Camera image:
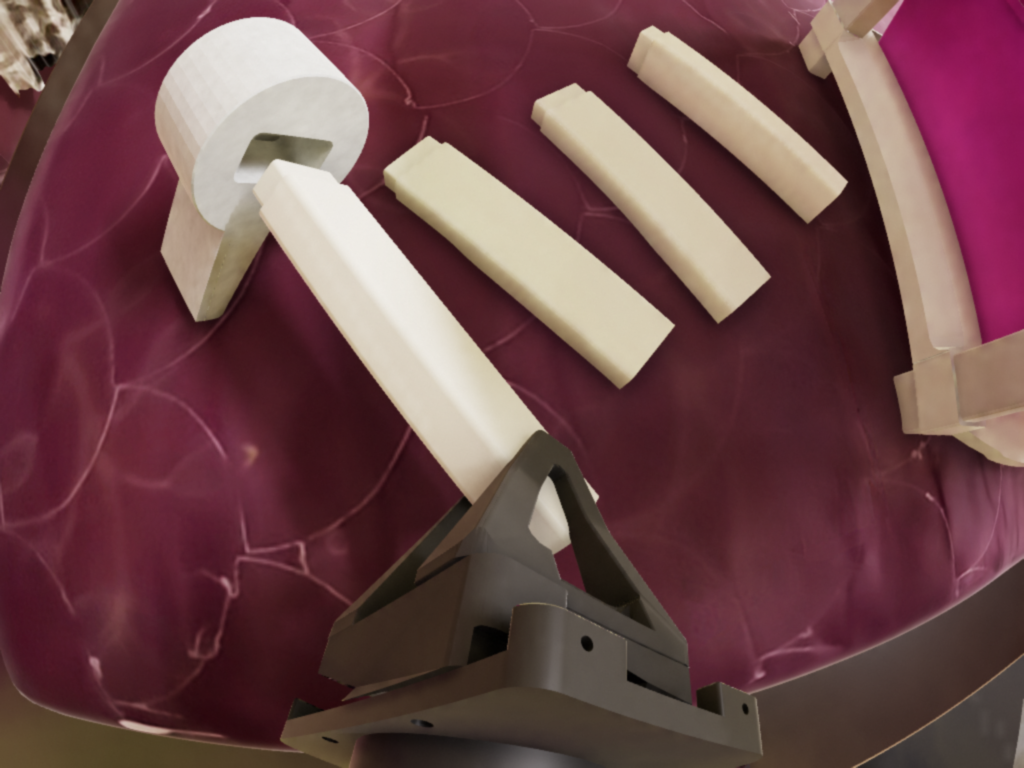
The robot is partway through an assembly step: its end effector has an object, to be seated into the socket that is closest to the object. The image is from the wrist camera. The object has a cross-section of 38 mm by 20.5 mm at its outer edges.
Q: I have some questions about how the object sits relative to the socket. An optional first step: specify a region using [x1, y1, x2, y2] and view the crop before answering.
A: [90, 70, 530, 510]
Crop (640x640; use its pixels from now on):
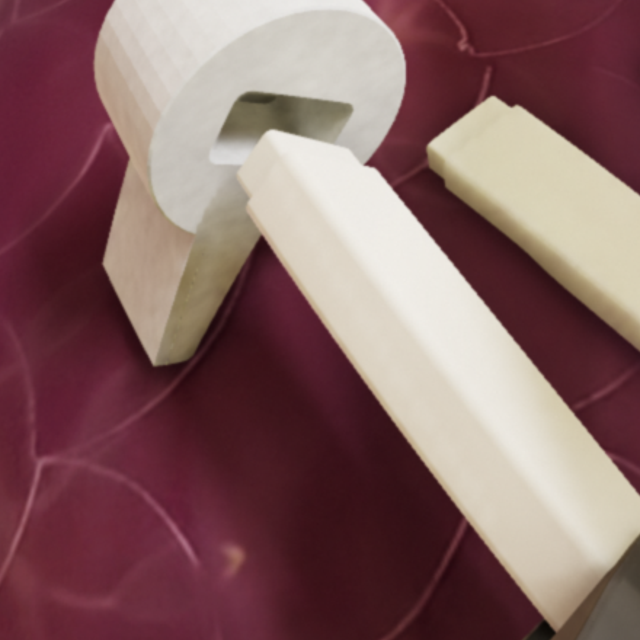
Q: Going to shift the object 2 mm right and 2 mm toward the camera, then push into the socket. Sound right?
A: No. Twist the object 9° counterclockwise, as seen from its rear end. Then make that move, and guide it straight in.
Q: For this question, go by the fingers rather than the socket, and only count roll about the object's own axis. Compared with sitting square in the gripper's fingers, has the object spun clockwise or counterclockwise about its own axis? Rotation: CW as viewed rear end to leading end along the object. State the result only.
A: clockwise
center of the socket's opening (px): [283, 131]
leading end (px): [295, 162]
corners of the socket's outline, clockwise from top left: [240, 89], [358, 104], [319, 167], [204, 164]
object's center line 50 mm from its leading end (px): [393, 295]
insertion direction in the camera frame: [-0.62, -0.77, 0.13]
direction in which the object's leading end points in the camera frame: [-0.63, -0.77, 0.10]
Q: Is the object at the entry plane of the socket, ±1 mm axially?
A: no
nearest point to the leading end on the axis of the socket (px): [299, 154]
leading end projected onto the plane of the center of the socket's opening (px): [279, 140]
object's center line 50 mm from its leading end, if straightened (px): [391, 293]
